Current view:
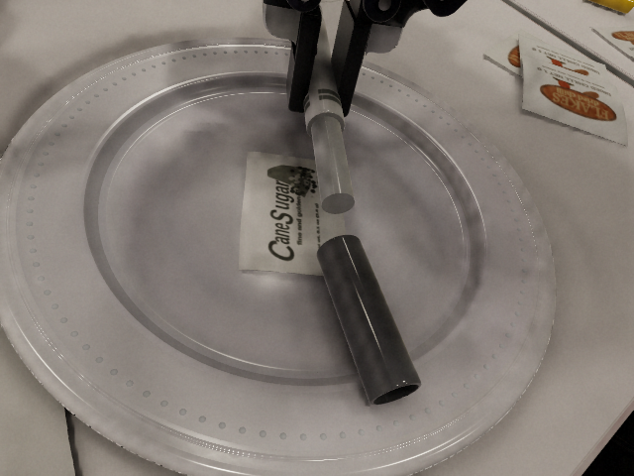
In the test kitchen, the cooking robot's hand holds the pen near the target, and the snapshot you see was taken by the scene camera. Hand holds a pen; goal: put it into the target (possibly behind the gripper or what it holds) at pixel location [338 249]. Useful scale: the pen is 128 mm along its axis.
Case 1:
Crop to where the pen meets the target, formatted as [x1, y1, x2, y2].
[260, 110, 460, 310]
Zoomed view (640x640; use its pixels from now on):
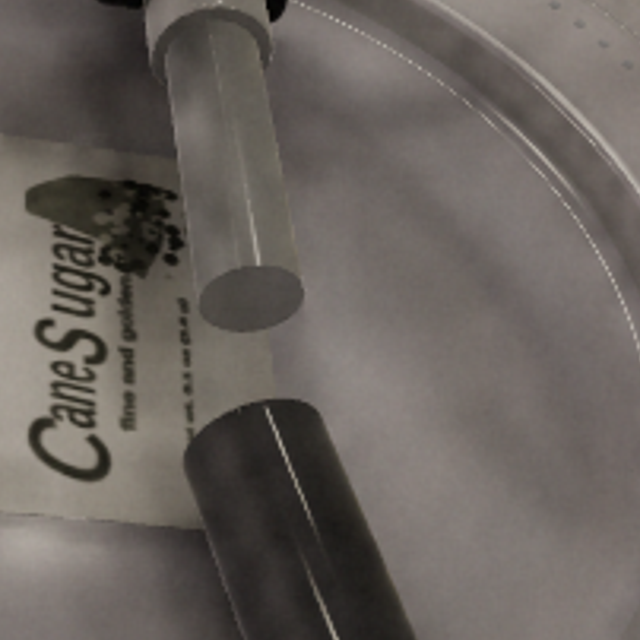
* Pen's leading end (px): (251, 299)
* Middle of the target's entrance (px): (252, 445)
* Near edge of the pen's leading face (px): (239, 267)
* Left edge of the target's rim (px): (186, 472)
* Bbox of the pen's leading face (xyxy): [198, 264, 304, 332]
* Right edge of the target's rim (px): (319, 417)
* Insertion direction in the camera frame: [0.28, 0.77, -0.57]
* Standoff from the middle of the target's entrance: 14 mm
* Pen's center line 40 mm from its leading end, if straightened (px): (145, 53)
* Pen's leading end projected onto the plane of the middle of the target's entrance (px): (296, 403)
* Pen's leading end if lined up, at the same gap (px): (211, 341)
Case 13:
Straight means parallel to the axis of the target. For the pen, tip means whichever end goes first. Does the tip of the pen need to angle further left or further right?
Further right
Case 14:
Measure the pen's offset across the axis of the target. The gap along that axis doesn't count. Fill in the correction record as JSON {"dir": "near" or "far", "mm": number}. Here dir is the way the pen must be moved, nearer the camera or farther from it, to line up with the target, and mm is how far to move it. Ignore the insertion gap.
{"dir": "far", "mm": 4}
